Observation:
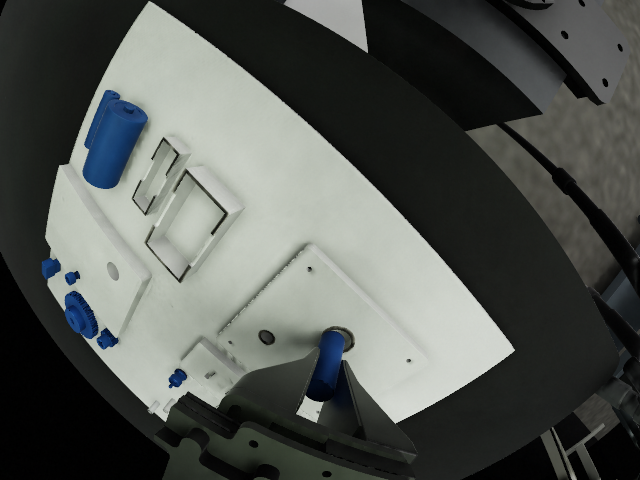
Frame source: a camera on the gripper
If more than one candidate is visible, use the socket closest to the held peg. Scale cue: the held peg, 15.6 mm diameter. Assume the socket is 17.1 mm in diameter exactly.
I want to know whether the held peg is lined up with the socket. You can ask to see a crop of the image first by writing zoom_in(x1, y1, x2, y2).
zoom_in(290, 310, 390, 410)
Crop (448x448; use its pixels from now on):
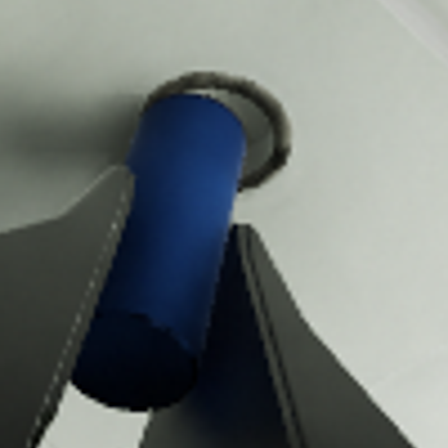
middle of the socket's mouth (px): x=214, y=137
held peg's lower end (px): x=191, y=137
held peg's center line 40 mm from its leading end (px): x=141, y=314
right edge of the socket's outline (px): x=273, y=150
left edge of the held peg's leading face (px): x=138, y=124
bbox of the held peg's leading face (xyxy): [137, 90, 246, 182]
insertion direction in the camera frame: [0.20, -0.29, 0.94]
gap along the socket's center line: 1.7 mm
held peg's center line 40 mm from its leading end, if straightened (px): x=136, y=335
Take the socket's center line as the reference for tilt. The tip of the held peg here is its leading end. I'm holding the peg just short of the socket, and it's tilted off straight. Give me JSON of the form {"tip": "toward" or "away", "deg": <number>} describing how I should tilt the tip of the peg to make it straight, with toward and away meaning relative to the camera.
{"tip": "toward", "deg": 5.2}
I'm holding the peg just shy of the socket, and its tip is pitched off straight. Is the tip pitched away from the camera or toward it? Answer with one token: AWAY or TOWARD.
AWAY
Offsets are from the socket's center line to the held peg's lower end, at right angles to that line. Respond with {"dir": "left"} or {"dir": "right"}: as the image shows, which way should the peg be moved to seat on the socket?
{"dir": "right"}
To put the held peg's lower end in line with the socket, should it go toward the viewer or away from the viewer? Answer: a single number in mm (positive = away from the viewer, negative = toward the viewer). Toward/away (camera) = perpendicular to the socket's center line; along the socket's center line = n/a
0.3
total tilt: 5.2°
